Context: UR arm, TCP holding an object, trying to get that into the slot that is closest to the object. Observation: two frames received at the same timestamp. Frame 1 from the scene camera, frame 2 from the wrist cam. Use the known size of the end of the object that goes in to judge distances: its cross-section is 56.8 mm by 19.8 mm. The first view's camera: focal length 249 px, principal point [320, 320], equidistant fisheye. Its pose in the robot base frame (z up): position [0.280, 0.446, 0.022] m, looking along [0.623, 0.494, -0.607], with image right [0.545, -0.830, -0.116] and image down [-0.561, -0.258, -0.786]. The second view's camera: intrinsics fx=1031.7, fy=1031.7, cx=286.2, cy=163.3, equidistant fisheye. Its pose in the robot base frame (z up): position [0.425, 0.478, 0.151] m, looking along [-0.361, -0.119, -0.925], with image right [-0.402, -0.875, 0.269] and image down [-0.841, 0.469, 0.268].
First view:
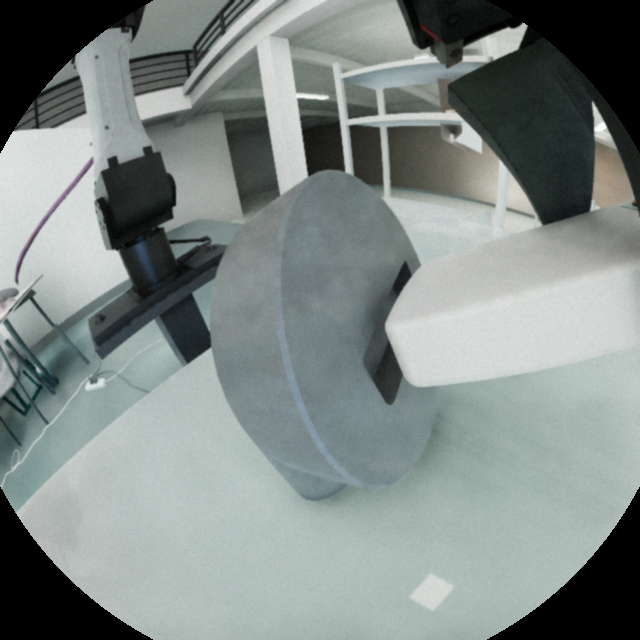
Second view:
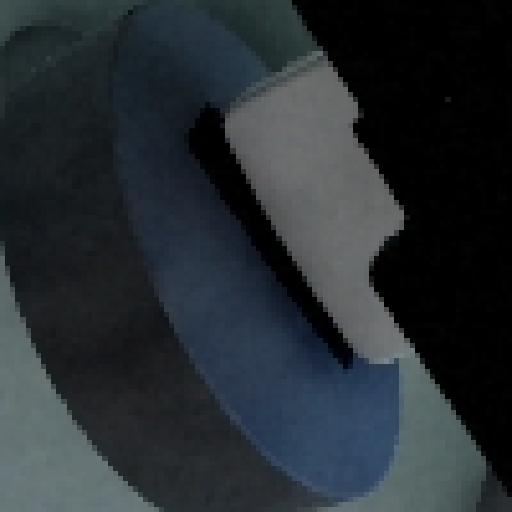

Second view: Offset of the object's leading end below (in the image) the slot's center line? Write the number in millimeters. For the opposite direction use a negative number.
0.3
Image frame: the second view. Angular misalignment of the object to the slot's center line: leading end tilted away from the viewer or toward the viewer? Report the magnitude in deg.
1 deg away
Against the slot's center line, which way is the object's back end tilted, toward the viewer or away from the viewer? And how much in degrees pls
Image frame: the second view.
1 deg toward
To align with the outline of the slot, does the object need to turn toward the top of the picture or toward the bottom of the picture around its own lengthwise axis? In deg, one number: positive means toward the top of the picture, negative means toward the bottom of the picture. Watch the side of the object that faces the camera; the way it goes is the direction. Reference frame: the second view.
-9
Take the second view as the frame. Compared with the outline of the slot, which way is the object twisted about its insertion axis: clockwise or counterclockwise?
It's twisted clockwise.
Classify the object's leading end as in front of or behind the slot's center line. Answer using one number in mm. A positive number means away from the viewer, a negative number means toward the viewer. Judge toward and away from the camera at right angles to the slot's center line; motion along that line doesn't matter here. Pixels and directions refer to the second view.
-1.8
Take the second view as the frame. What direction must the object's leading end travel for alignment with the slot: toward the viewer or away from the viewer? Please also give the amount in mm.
1.8 mm away
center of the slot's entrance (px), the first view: [401, 320]
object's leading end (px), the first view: [412, 312]
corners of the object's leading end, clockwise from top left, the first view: [416, 265], [430, 306], [401, 388], [376, 323]
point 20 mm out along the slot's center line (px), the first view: [461, 307]
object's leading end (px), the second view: [296, 232]
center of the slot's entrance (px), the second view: [279, 238]
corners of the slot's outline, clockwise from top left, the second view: [207, 93], [356, 313], [349, 377], [185, 144]
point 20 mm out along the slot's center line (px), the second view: [371, 196]
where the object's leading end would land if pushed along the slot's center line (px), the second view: [276, 241]
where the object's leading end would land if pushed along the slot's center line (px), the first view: [399, 314]
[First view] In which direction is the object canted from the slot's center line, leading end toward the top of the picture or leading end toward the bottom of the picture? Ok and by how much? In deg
1 deg down
